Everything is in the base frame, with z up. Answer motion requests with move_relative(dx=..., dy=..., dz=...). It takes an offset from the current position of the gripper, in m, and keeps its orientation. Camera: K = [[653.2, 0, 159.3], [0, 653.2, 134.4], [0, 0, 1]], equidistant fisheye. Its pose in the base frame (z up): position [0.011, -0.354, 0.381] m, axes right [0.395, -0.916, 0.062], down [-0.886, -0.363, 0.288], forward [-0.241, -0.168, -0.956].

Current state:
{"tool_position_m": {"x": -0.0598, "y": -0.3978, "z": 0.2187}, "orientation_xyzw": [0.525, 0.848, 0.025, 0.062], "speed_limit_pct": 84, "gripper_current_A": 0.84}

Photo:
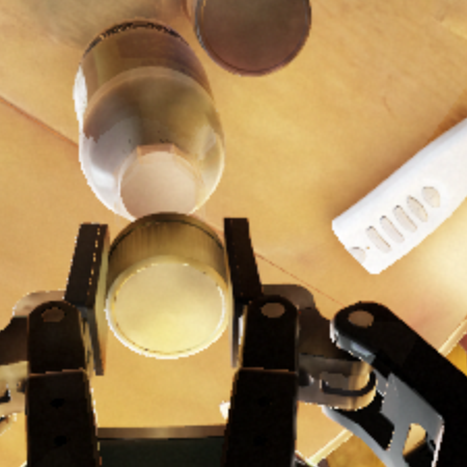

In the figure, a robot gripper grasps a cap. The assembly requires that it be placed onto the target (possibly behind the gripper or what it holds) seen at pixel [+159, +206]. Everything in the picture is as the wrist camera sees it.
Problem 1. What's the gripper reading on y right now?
-0.3978 m
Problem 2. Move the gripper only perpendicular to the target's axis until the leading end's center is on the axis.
move_relative(dx=0.0101, dy=0.0055, dz=0.0000)
